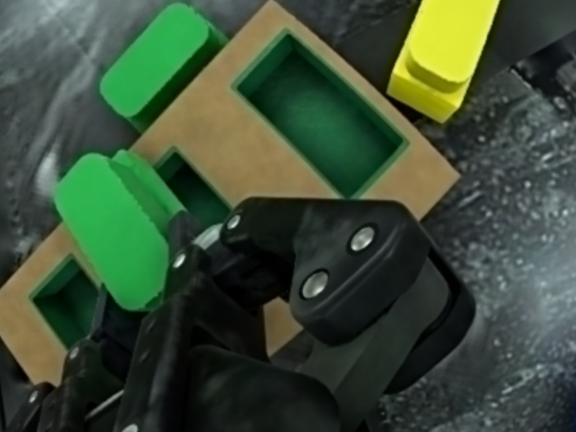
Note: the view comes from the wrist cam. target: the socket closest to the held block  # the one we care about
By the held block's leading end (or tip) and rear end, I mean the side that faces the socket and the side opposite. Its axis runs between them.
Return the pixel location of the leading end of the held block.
(160, 238)
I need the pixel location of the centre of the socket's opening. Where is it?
(198, 233)
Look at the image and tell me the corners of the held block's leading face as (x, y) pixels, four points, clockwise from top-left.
(144, 157), (236, 272), (177, 324), (97, 208)
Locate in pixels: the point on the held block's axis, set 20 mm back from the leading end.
(134, 233)
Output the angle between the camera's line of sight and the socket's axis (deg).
17
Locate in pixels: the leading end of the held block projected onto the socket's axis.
(191, 234)
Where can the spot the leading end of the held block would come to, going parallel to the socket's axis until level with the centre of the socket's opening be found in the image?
(169, 237)
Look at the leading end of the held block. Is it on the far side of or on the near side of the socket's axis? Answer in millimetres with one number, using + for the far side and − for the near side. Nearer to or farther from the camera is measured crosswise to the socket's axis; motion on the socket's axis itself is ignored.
13
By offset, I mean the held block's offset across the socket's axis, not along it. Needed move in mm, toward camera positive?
13 mm
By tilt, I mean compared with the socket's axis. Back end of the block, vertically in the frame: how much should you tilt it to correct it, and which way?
9°, down
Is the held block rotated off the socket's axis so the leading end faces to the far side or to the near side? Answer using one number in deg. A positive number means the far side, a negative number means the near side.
-7
